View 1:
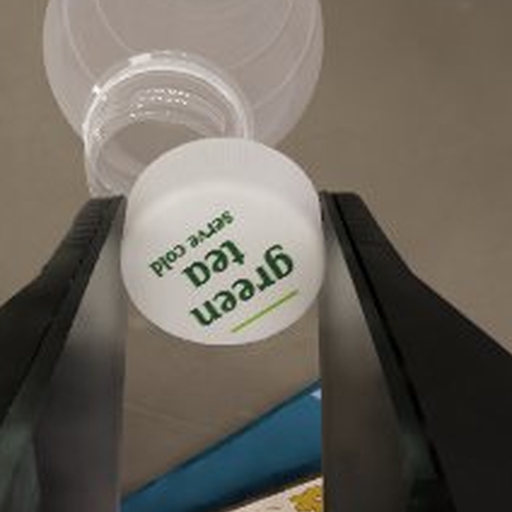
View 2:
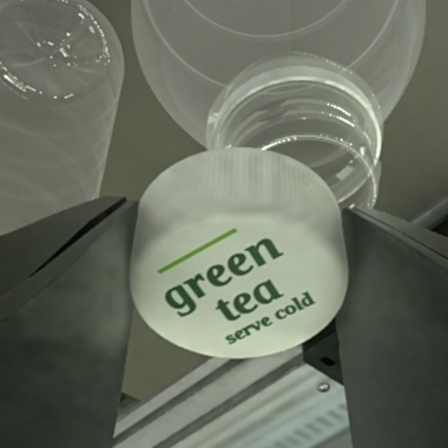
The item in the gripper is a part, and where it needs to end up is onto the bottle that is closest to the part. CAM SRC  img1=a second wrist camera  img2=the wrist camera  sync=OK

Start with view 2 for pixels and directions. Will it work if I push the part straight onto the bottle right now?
No. Move the part 10.4 mm right and 3.3 mm away from the camera. Then push it straight on.

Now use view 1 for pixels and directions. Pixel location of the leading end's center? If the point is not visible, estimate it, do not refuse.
[223, 223]

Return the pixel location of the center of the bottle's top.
[159, 178]

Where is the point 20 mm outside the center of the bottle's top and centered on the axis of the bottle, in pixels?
[147, 249]

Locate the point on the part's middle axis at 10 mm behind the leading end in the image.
[223, 263]

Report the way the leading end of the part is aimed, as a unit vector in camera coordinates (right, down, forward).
[0.02, -0.55, 0.84]

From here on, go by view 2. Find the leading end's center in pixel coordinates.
[239, 231]

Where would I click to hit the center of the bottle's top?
[303, 195]

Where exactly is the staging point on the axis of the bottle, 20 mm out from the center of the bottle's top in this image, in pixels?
[316, 285]

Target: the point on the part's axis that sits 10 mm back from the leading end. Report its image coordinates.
[239, 279]

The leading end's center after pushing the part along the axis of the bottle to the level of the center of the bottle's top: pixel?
[237, 185]

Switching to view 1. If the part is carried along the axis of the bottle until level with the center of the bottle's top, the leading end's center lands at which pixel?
[224, 186]
